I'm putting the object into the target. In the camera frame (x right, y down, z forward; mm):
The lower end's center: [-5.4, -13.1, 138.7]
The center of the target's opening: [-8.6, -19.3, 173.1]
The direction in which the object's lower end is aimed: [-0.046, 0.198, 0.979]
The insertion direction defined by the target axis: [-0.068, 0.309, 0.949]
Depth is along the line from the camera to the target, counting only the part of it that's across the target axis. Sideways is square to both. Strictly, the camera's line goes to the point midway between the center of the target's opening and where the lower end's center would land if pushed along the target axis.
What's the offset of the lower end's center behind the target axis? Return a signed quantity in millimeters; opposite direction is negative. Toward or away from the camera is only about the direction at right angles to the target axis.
-16.5
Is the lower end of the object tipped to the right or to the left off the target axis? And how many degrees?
Right, 1°
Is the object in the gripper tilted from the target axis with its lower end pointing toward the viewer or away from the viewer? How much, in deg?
Away, 7°
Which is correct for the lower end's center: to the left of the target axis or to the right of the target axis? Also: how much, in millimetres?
Right, 1.8 mm
